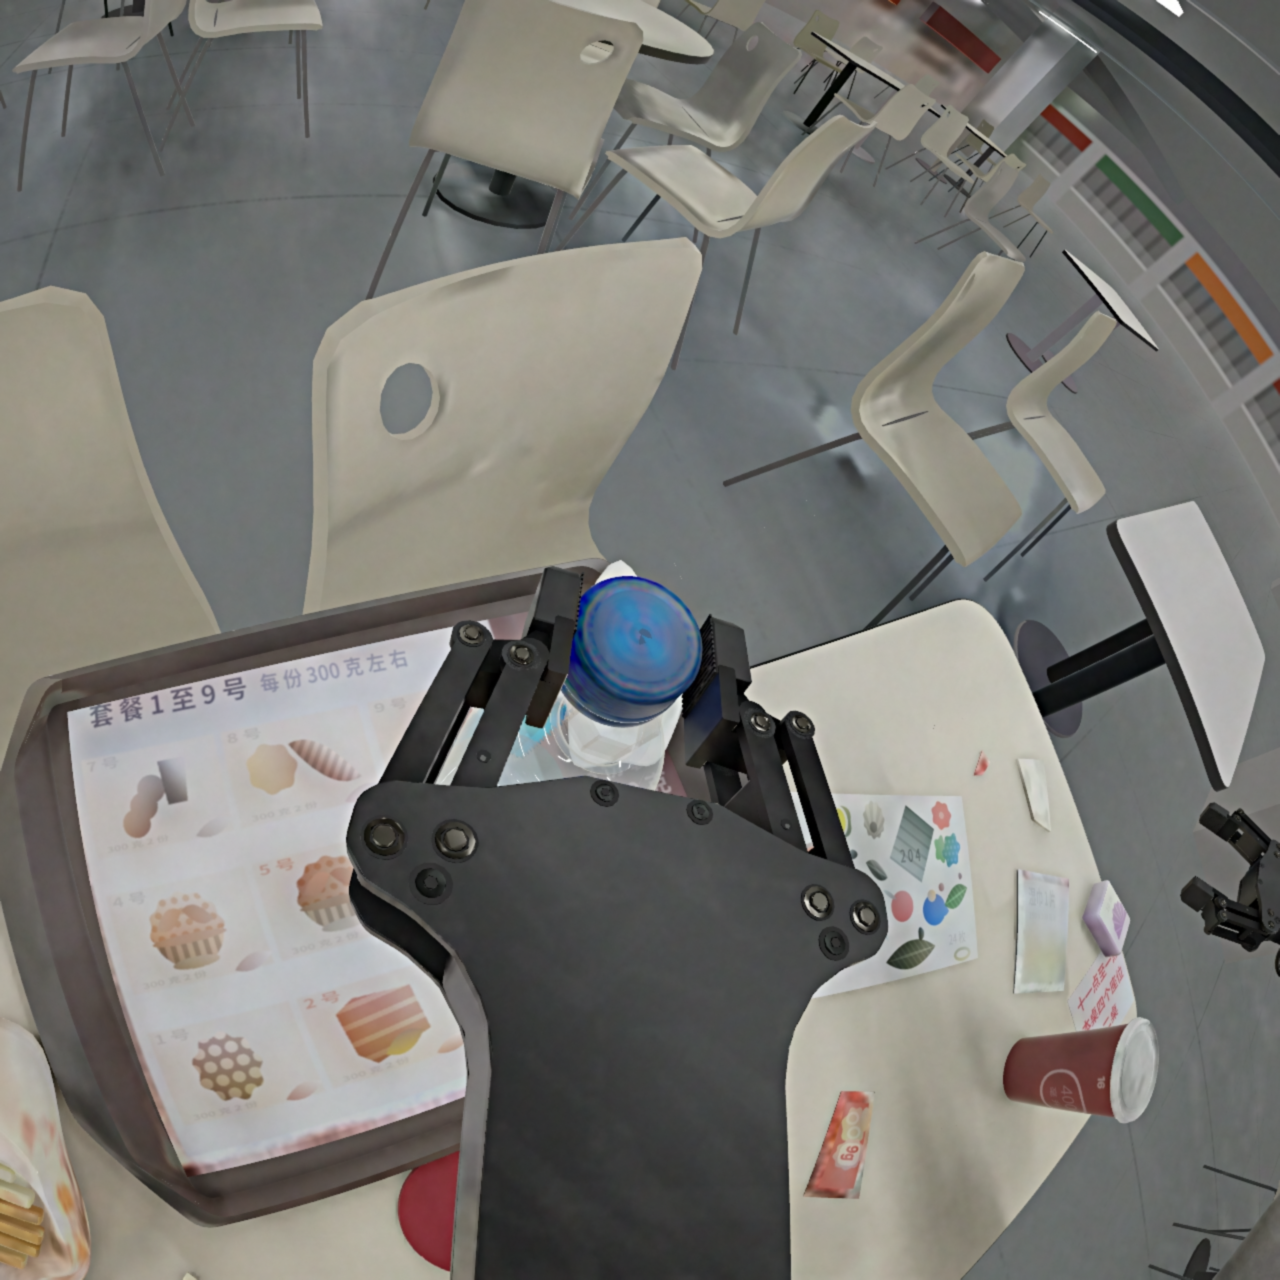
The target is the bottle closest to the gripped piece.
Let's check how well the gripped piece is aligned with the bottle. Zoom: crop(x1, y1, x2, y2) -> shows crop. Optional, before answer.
crop(440, 510, 750, 820)
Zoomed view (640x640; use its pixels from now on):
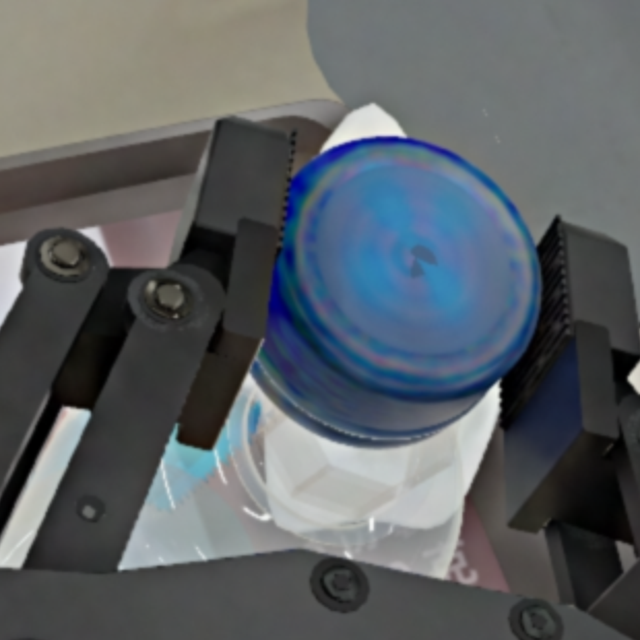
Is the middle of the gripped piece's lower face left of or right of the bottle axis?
left
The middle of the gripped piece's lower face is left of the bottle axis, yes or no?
yes
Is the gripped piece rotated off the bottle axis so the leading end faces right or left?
right
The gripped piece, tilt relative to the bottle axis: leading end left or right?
right
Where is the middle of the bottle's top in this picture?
(378, 402)
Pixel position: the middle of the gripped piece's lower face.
(362, 320)
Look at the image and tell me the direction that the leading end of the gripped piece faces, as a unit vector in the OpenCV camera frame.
[-0.36, 0.42, 0.84]
